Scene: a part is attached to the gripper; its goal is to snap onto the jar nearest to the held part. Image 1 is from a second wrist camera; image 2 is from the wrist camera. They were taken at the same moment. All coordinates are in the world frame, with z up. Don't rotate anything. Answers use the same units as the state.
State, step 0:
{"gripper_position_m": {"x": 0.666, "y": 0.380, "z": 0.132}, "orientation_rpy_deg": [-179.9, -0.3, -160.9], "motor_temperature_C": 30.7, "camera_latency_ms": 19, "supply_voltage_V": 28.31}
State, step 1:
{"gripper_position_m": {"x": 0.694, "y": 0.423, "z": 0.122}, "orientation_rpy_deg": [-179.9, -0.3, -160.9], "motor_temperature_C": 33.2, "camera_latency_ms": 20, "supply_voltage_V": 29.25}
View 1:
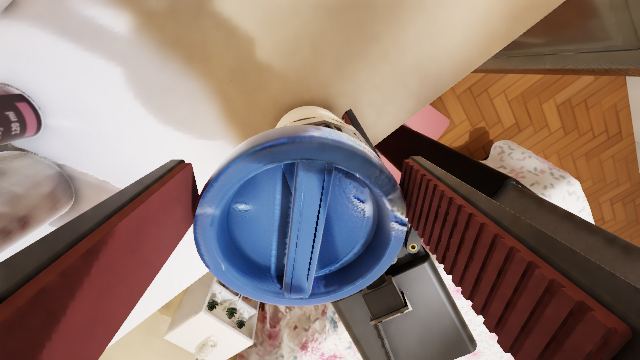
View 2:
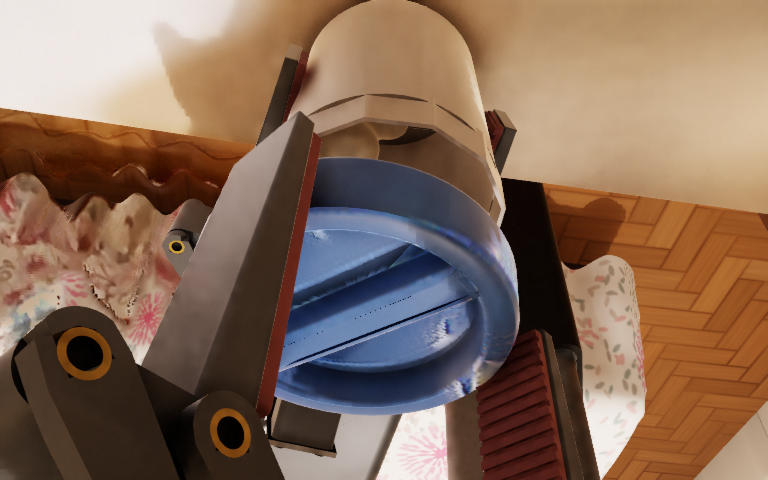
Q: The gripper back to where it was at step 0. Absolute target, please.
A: {"x": 0.666, "y": 0.380, "z": 0.132}
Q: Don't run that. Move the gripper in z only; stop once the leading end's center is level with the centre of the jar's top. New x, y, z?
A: {"x": 0.694, "y": 0.423, "z": 0.087}
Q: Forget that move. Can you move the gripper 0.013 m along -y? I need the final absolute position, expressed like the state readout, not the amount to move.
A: {"x": 0.694, "y": 0.410, "z": 0.122}
